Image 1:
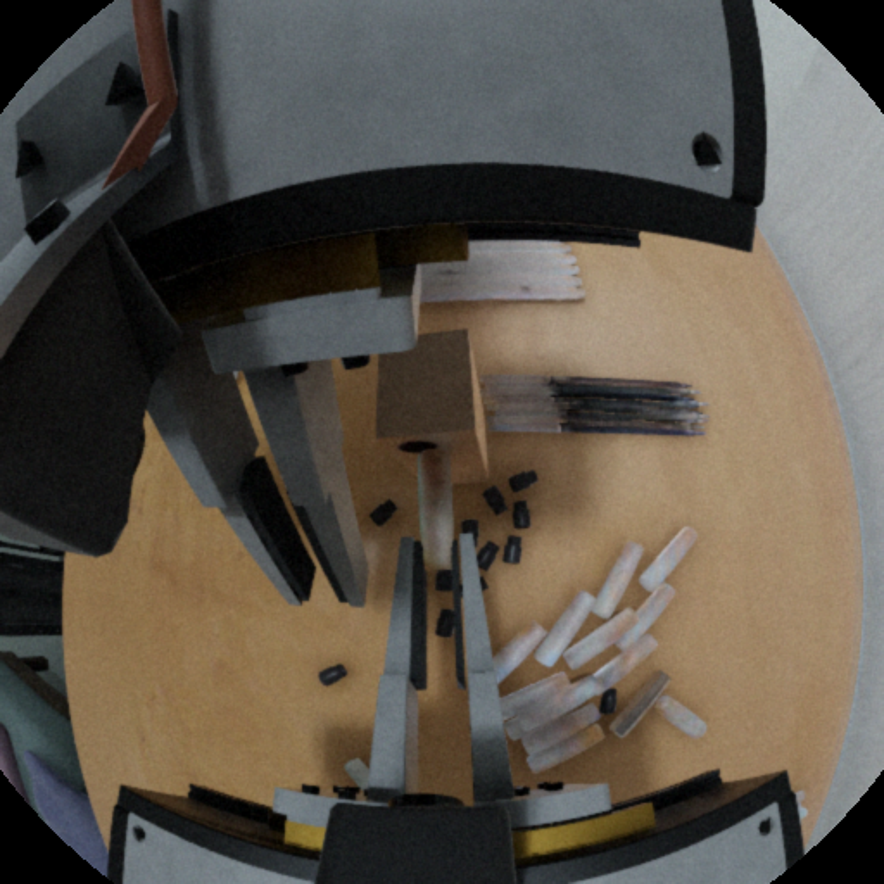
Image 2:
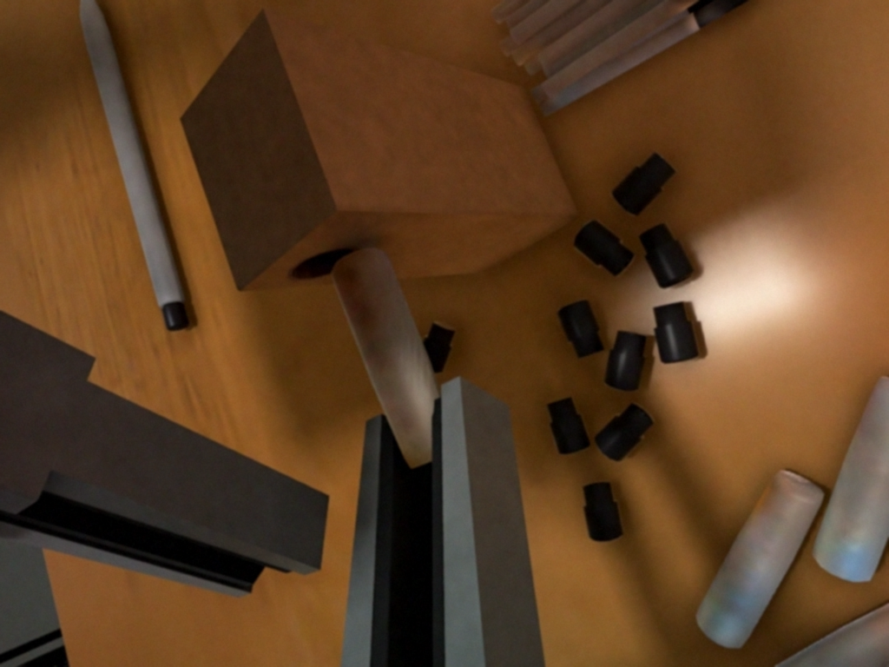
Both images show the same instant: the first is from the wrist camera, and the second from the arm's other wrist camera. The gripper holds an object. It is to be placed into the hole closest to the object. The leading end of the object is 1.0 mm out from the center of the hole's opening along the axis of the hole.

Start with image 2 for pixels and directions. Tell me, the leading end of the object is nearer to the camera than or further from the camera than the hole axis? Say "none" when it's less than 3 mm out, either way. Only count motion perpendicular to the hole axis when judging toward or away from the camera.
none
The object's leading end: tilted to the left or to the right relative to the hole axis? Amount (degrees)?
1° left
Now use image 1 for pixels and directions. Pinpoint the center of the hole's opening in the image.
(417, 447)
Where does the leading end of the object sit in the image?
(433, 452)
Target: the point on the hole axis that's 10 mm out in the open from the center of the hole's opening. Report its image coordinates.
(418, 477)
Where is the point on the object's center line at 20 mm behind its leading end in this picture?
(436, 513)
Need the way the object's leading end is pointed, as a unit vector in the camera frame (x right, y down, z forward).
[-0.04, -0.96, 0.29]
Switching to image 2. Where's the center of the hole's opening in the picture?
(324, 264)
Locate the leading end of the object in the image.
(356, 258)
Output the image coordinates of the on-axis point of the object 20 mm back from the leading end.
(396, 361)
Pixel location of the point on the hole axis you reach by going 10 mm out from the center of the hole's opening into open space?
(343, 315)
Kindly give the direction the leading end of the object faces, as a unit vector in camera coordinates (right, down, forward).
[-0.37, -0.92, 0.14]
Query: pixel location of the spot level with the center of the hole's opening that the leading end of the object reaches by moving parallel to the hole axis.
(354, 252)
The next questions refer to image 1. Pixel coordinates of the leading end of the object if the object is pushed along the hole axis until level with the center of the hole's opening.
(433, 449)
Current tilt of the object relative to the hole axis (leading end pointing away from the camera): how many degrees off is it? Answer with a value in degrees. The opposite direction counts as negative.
-1
